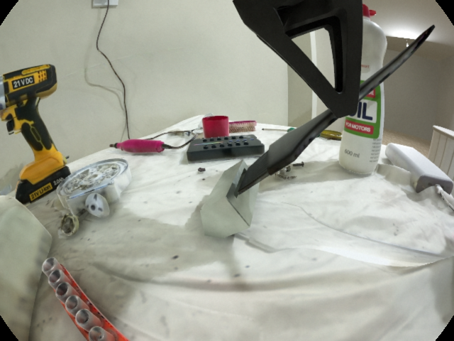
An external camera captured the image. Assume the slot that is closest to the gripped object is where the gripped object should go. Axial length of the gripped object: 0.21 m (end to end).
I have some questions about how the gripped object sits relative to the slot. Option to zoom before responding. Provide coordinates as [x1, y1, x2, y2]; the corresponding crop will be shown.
[190, 30, 440, 280]
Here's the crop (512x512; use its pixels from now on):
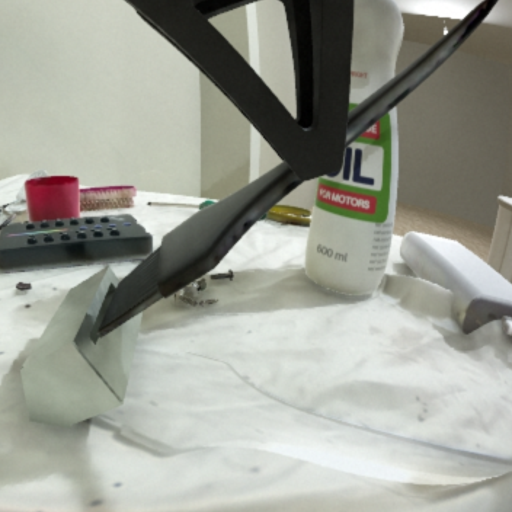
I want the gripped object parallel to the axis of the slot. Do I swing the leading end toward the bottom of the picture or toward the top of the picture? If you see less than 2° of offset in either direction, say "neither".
up
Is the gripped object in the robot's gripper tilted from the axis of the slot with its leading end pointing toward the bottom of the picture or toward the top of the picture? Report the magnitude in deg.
5.3° down
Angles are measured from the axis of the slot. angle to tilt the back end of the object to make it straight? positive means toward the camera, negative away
-4.2°
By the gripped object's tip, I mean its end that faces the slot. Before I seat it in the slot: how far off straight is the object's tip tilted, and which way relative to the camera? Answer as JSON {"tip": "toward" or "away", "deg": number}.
{"tip": "away", "deg": 4.2}
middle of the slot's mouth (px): (104, 309)
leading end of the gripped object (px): (109, 307)
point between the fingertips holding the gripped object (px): (314, 169)
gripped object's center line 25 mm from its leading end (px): (160, 271)
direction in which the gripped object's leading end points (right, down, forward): [-0.68, 0.54, 0.49]
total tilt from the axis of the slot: 6.8°
